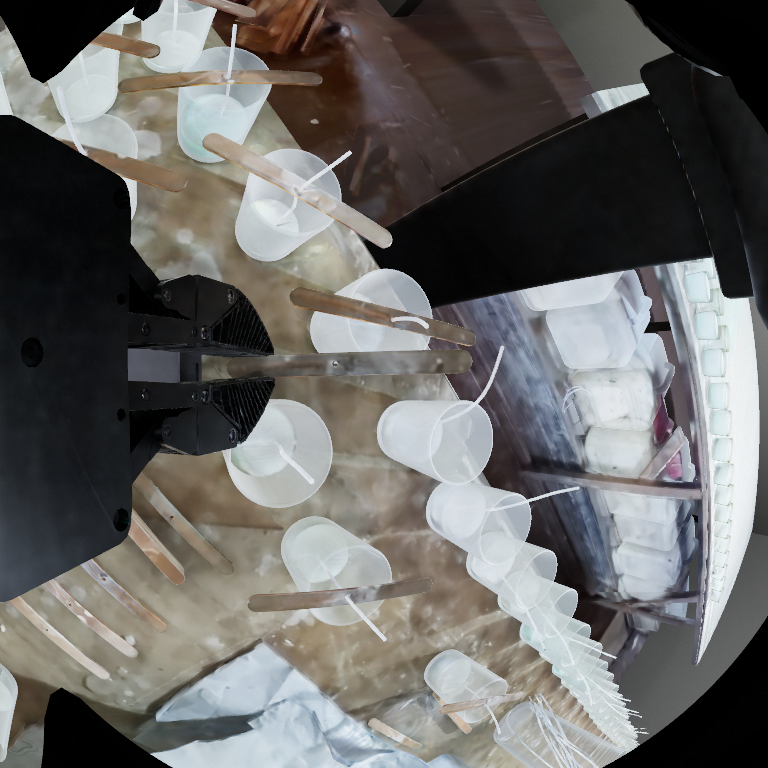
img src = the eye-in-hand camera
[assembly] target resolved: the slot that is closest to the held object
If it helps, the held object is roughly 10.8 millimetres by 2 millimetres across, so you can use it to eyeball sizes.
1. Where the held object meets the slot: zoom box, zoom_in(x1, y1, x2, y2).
zoom_in(170, 300, 310, 440)
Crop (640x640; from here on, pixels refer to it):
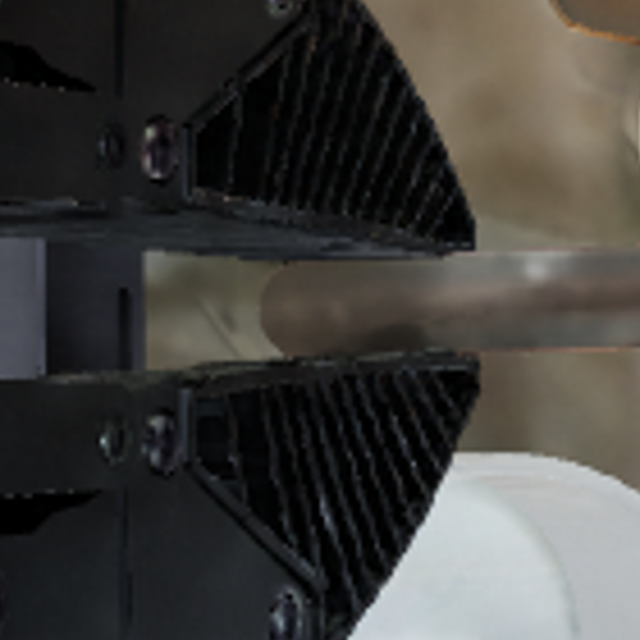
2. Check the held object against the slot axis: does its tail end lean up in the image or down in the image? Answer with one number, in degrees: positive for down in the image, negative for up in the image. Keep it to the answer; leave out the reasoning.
-1
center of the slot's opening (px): x=124, y=343
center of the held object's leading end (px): x=260, y=310
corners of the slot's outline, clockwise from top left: x=117, y=289, x=130, y=290, x=131, y=397, x=118, y=397
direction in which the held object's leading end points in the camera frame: [-0.99, 0.02, 0.10]
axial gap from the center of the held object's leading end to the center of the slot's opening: 16.5 mm
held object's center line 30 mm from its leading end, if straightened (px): x=518, y=304
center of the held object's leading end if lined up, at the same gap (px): x=255, y=340
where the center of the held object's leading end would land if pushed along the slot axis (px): x=130, y=314
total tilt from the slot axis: 6°
